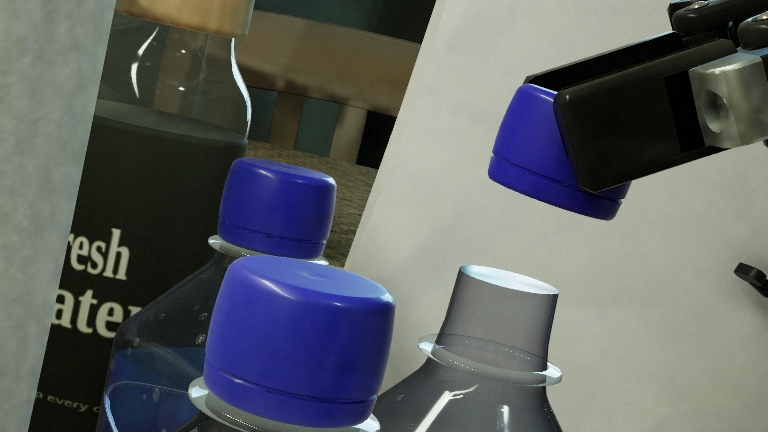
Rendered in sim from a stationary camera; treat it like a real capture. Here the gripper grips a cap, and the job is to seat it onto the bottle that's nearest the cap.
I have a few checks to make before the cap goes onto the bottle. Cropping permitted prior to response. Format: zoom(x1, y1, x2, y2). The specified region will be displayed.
zoom(330, 132, 630, 432)
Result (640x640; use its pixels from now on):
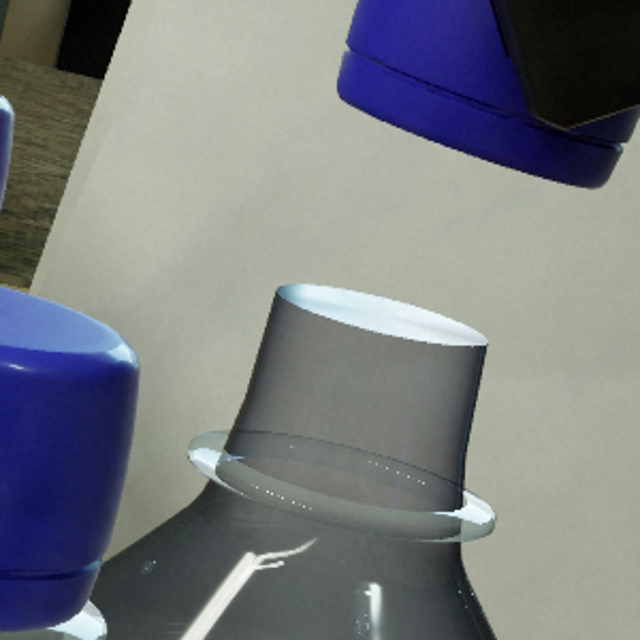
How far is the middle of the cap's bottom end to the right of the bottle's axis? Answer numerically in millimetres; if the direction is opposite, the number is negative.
+4.4
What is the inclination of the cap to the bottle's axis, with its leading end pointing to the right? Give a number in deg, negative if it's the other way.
-6
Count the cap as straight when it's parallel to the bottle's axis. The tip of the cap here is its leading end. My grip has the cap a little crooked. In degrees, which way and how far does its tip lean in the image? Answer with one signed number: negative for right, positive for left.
6°
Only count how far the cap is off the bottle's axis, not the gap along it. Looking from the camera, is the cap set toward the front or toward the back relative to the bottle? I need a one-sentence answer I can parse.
It is set toward the front.
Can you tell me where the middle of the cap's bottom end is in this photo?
(468, 141)
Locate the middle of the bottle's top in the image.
(382, 314)
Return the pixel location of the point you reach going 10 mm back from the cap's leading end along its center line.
(501, 48)
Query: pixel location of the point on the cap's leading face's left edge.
(332, 93)
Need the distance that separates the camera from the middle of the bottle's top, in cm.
32.0 cm
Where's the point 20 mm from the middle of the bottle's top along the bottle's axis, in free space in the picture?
(427, 129)
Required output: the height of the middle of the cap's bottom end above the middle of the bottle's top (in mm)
20.4 mm
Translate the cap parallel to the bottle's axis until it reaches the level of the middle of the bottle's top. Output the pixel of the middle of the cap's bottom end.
(421, 334)
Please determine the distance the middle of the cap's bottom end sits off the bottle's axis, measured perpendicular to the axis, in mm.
8.2 mm
